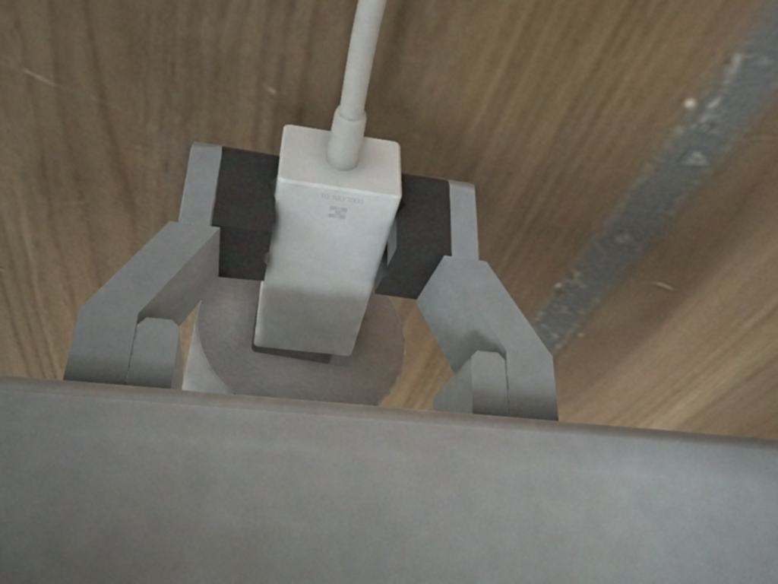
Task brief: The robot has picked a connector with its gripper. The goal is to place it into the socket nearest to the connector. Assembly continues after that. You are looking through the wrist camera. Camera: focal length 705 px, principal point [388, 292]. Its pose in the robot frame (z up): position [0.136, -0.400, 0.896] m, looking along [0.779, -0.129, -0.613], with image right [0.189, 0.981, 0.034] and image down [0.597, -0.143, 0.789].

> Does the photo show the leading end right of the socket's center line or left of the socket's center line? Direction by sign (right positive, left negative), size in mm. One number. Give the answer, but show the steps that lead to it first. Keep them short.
Leading end at [304, 322], socket at [305, 327]
Gap along the axis ≈ 2.4 mm
Pushed straight in, it lands at [302, 328]
Its miss has a component of 2.5 px left
Scale that way ≈ 4.5 px/mm
Offset = 2.5 / 4.5 = 0.6 mm
=> -0.6
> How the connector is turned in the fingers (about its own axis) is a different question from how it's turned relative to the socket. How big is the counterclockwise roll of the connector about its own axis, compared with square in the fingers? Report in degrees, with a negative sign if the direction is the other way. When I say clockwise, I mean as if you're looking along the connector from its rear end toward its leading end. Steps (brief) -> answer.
Across its leading end, its midline runs from [256, 317] to [351, 327]
Square in the fingers, that would run from [256, 318] to [351, 327]
So it's rolled about 1° clockwise
=> -1
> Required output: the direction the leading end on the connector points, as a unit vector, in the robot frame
[0.92, -0.39, -0.02]
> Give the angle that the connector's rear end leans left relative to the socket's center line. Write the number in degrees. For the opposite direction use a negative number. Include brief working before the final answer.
Leading end at [304, 322]
50 mm back along its center line: [340, 153]
If it were straight, that would be at [370, 155]
The difference has a component of 29.0 px left
At about 6.05 px/mm, that's 29.0 / 6.05 = 4.8 mm
Its rear end leans asin(4.8 / 50) = 6° that way, so its leading end points right
=> 6
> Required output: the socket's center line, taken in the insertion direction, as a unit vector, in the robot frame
[0.87, -0.49, 0.00]
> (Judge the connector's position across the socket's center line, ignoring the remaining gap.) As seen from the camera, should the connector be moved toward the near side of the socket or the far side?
far
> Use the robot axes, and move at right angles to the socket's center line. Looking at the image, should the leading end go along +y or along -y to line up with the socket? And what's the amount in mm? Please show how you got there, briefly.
Move right ≈ 0.5 mm, along [0.47, 0.84, 0.27]
Move farther from the camera ≈ 0.6 mm, along [0.13, 0.23, -0.96]
y: 0.5 × 0.84 + 0.6 × 0.23 = 0.6 mm
=> +y, 0.6 mm
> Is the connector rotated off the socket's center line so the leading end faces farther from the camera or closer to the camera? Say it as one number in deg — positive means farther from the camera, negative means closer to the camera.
2
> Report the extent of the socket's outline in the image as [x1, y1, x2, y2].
[250, 287, 355, 368]
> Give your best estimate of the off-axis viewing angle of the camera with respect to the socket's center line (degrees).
36°
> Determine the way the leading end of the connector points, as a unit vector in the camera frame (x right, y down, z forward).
[-0.21, 0.59, 0.78]
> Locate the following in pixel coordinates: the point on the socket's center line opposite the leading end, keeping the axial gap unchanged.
[308, 321]
